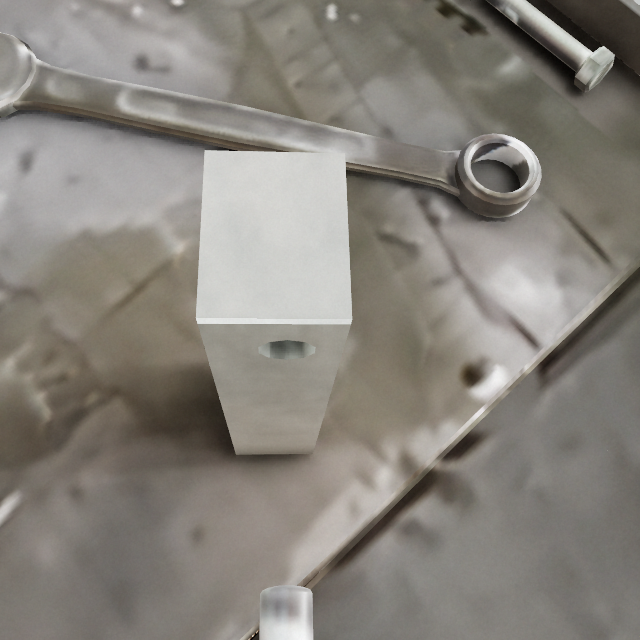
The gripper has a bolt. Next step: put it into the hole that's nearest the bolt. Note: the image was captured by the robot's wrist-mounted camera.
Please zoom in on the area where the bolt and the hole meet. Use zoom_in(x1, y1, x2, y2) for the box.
zoom_in(60, 250, 450, 640)
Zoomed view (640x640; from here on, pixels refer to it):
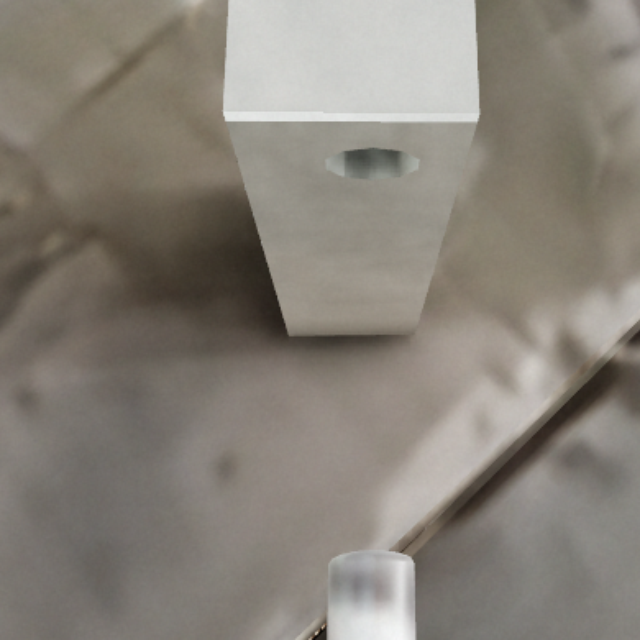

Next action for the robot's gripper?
Tilt the bolt's rear end 4° further from the camera, pivoting on its leading end. Shift the bolt 7 mm nearer to the camera. Then push it straight in.

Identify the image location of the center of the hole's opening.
(372, 164)

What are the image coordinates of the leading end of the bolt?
(371, 550)

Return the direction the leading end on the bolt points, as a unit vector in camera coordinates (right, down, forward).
[-0.02, -0.90, 0.44]

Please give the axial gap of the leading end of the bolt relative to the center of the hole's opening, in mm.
28

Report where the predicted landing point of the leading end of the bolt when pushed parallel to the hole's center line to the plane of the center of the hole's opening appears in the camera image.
(370, 191)

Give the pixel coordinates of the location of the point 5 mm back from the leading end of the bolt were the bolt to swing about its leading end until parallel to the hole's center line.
(371, 625)
